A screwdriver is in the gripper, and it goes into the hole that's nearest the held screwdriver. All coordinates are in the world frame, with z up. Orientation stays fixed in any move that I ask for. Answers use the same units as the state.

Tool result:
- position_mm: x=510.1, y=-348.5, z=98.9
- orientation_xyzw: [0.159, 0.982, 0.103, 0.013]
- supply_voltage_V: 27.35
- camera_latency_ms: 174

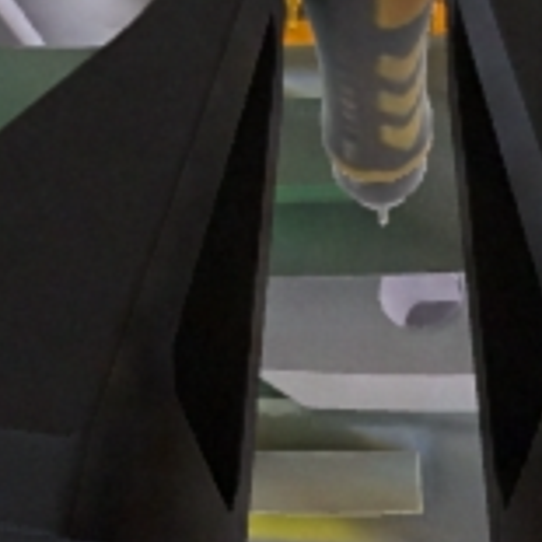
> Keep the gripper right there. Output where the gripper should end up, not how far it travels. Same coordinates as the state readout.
x=510.1, y=-348.5, z=98.9
